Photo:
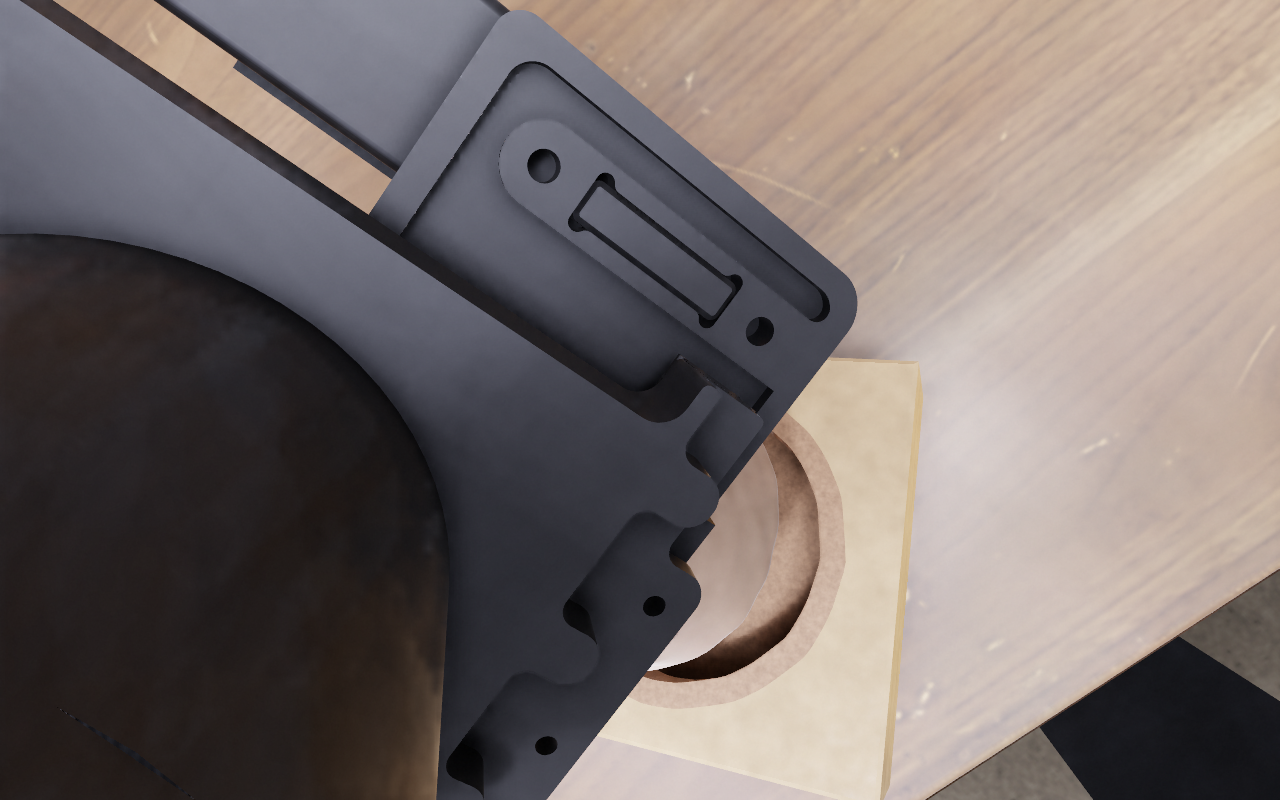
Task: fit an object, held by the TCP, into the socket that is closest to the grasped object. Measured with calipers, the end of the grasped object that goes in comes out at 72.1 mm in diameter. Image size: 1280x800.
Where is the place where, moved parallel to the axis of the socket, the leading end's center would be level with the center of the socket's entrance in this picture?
(666, 527)
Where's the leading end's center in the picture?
(650, 521)
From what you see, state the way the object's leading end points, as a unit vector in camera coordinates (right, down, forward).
[0.55, 0.29, 0.79]
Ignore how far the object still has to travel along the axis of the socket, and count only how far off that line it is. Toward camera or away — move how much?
3.9 mm toward the camera.
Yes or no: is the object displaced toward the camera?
No
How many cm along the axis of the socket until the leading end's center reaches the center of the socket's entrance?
1.22 cm
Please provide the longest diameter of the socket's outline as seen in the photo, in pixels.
284 px
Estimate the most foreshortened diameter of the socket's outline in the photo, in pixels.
265 px
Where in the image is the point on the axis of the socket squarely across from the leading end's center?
(663, 528)
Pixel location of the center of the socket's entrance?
(679, 534)
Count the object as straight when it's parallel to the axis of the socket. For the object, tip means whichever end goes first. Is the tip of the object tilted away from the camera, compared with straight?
No
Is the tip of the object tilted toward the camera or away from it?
toward
